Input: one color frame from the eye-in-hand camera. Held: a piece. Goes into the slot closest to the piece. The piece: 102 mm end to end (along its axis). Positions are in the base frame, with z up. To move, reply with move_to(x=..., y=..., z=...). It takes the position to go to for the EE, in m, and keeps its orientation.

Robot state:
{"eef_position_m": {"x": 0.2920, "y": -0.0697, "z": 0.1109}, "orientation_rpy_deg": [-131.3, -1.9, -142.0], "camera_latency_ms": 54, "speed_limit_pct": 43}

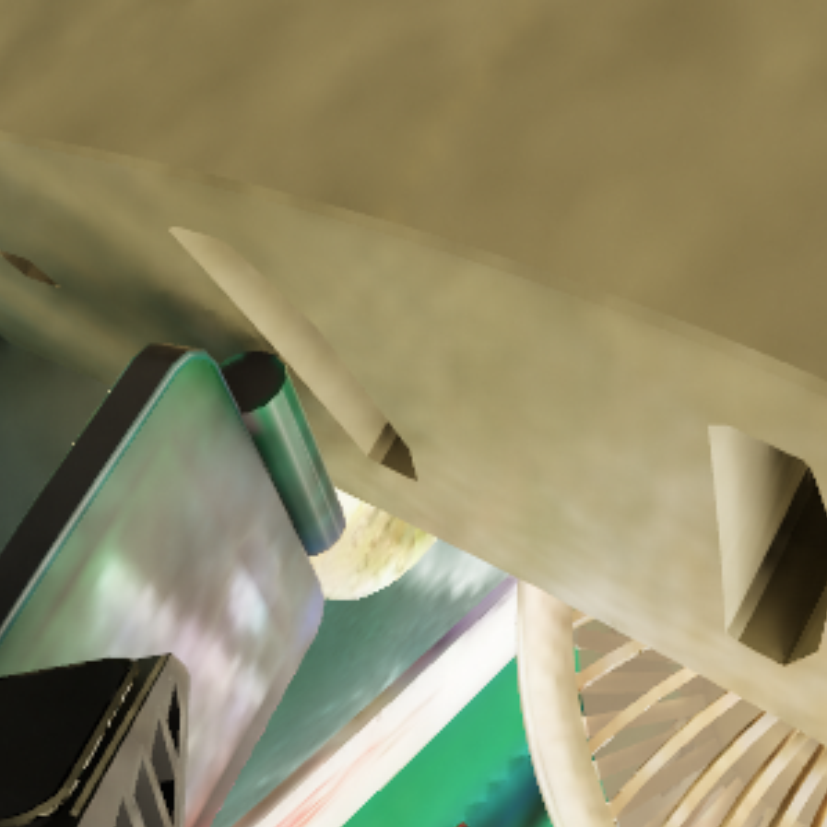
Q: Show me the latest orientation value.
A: [-131.3, -1.9, -142.0]
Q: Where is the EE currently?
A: {"x": 0.2920, "y": -0.0697, "z": 0.1109}
